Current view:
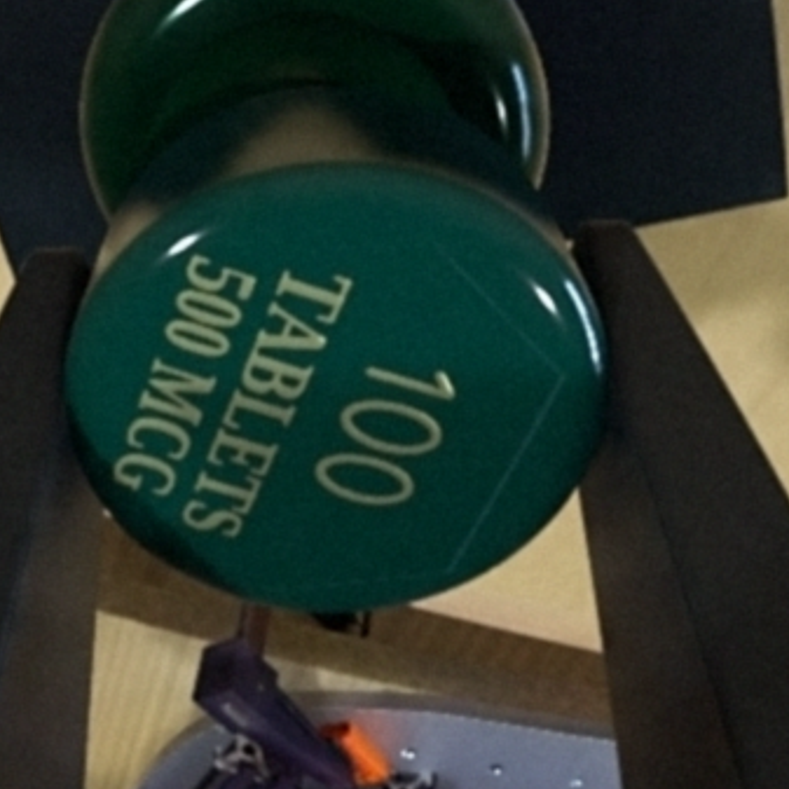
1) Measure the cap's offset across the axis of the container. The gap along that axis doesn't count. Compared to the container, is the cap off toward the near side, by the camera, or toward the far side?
Toward the far side, 3 mm.
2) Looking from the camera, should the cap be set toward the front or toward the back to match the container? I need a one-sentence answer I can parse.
It should be set toward the front.
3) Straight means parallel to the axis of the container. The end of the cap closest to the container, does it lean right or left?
It leans left.
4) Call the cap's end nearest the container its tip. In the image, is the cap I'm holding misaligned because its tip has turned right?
No
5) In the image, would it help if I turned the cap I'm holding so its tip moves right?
Yes
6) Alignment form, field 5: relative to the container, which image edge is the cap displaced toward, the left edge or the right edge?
Right edge
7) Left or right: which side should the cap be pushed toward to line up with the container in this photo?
left
